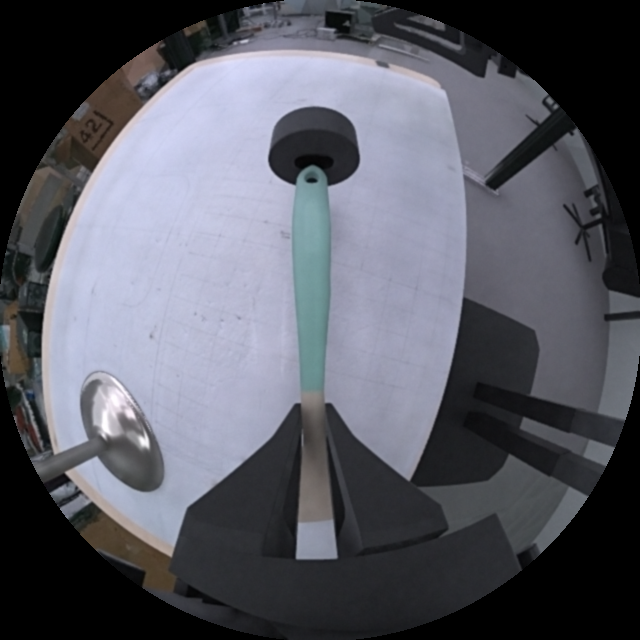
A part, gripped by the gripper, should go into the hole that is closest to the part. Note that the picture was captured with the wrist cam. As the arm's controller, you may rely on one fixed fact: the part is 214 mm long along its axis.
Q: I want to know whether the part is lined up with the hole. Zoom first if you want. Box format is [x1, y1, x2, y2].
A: [230, 140, 360, 270]
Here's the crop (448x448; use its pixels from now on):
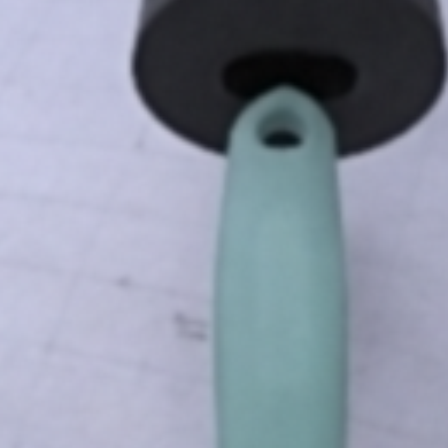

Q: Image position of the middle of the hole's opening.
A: [289, 77]

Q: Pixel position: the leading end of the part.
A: [284, 97]

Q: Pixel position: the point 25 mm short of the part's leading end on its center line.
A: [284, 242]

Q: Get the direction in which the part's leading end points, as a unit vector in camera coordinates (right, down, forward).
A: [-0.01, -1.00, -0.06]

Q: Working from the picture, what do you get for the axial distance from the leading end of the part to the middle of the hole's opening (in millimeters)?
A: 4.1

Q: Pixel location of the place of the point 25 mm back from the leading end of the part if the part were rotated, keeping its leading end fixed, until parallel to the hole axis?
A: [283, 232]

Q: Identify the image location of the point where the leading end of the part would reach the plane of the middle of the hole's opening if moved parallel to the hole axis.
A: [285, 79]

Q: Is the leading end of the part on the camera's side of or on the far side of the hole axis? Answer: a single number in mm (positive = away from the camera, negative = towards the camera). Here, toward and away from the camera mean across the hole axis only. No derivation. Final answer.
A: 0.3

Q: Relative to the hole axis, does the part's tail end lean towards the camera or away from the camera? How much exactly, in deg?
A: 6.8 degrees away
